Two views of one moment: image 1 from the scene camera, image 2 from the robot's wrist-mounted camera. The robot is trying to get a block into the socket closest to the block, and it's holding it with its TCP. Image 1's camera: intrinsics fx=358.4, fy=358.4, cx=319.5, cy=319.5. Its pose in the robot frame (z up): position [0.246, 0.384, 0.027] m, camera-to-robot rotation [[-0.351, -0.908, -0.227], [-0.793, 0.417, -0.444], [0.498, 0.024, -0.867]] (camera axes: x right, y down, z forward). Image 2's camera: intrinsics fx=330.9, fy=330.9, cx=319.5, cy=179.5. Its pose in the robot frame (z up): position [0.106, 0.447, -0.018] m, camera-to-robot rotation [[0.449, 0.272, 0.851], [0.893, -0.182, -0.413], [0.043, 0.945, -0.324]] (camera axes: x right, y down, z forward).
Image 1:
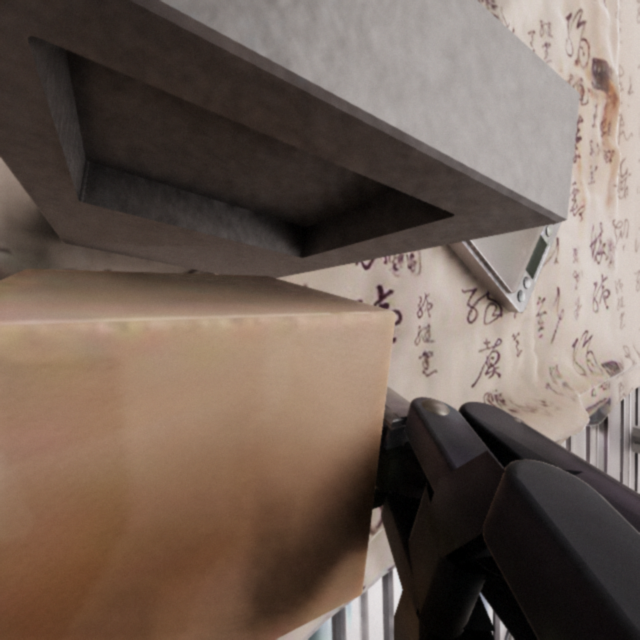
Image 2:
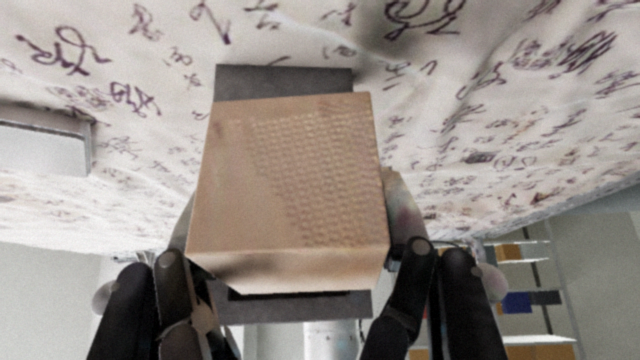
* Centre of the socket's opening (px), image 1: (240, 207)
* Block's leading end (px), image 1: (184, 286)
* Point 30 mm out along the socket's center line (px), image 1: (219, 349)
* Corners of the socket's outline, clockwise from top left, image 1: (25, 32), (457, 215), (302, 258), (79, 201)
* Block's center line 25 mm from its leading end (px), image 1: (184, 403)
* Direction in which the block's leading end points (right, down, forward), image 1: [0.08, -0.98, -0.20]
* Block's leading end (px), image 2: (307, 228)
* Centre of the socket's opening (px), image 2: (289, 237)
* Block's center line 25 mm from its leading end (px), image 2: (300, 206)
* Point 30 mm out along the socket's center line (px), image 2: (290, 226)
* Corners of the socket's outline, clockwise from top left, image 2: (232, 183), (342, 183), (350, 295), (227, 301)
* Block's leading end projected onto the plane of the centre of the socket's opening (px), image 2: (304, 234)
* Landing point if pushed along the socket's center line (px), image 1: (198, 196)
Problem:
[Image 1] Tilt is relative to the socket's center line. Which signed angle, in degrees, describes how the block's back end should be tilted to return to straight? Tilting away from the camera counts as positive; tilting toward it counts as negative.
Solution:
-12°
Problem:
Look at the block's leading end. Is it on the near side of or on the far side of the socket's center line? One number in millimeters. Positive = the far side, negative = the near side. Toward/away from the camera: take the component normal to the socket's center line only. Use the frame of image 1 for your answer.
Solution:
0
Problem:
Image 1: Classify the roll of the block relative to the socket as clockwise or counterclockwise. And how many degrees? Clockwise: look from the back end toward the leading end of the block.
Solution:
Clockwise, 1°
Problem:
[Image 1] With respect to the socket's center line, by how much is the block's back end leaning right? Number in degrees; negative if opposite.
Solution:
7
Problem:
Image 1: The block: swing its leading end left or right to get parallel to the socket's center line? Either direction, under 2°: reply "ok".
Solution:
Right
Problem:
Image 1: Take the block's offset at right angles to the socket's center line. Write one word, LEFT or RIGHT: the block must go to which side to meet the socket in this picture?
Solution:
RIGHT
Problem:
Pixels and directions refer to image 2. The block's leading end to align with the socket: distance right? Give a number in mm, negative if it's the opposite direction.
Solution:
-8
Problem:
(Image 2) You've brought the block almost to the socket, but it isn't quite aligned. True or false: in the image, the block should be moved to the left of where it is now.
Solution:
True
